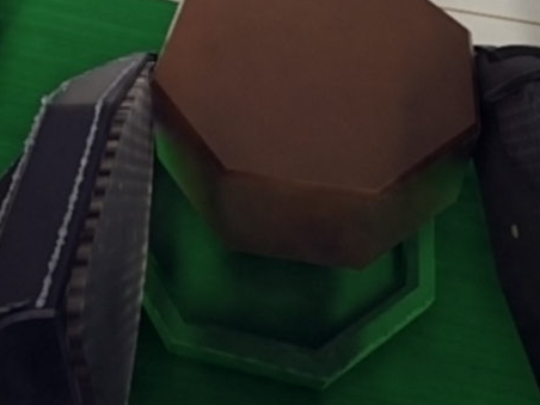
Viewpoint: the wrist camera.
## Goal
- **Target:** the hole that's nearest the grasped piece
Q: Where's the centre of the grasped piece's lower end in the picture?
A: (310, 132)
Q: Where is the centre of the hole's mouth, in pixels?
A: (279, 192)
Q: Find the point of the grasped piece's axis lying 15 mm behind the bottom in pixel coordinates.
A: (316, 66)
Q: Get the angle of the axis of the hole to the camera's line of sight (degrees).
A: 33°
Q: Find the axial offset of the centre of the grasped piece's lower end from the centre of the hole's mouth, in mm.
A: 14.2 mm
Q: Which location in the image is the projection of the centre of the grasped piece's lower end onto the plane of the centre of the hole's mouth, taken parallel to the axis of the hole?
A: (290, 181)
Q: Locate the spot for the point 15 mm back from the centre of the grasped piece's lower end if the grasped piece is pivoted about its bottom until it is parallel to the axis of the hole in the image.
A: (335, 71)
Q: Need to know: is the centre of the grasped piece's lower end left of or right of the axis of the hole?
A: right
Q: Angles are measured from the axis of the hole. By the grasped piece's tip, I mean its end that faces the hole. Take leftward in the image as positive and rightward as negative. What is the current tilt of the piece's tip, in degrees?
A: -10°
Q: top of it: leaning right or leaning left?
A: left
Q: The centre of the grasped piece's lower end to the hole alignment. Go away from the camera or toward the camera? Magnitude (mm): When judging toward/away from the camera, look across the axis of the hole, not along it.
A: toward, 2.9 mm
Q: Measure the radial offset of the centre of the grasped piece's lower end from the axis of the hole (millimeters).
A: 3.1 mm
